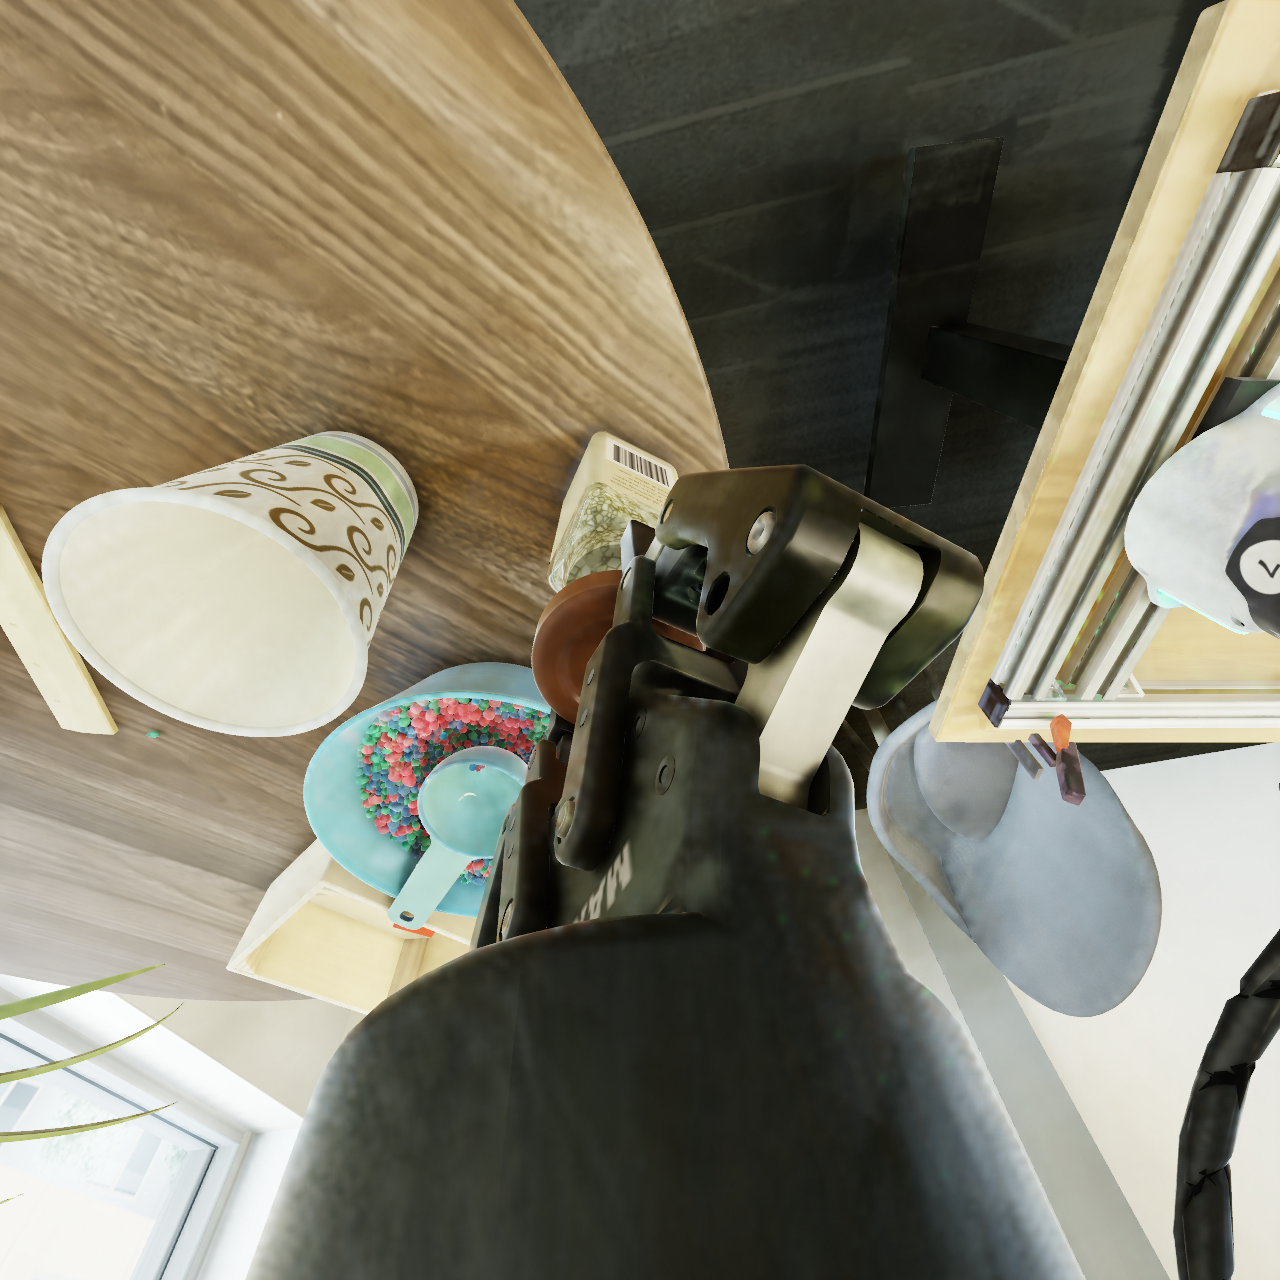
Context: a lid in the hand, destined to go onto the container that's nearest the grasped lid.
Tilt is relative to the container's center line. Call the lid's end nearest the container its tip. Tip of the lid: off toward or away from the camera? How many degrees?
Away, 5°

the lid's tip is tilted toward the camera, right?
no

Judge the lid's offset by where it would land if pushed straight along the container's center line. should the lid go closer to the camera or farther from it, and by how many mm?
farther from the camera, 2.1 mm

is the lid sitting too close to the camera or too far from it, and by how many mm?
too close to the camera, 2.1 mm

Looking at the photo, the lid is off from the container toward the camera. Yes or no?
Yes
